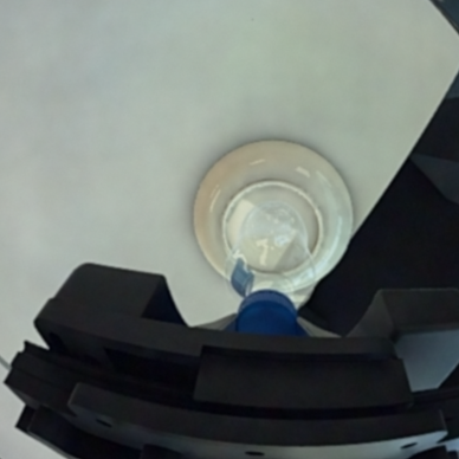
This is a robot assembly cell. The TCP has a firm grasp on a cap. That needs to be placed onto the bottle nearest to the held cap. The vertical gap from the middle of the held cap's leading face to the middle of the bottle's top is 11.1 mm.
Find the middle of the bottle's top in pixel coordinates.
[267, 307]

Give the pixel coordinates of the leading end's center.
[267, 315]

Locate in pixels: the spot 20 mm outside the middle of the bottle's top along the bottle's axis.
[265, 328]

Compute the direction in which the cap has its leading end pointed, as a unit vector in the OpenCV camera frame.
[0.01, -0.10, 1.00]

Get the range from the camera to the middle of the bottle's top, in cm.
17.5 cm

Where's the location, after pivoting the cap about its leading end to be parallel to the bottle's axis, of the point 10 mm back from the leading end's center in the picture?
[266, 326]

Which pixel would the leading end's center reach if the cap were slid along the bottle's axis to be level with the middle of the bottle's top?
[268, 304]

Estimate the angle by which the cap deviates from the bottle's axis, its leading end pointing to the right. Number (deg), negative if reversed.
+1

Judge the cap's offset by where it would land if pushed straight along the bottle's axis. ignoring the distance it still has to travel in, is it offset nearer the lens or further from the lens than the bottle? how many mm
nearer the lens, 2.2 mm

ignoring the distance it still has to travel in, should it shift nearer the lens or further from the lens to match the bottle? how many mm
further from the lens, 2.2 mm

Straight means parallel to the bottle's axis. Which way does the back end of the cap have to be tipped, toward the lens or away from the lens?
Away from the lens
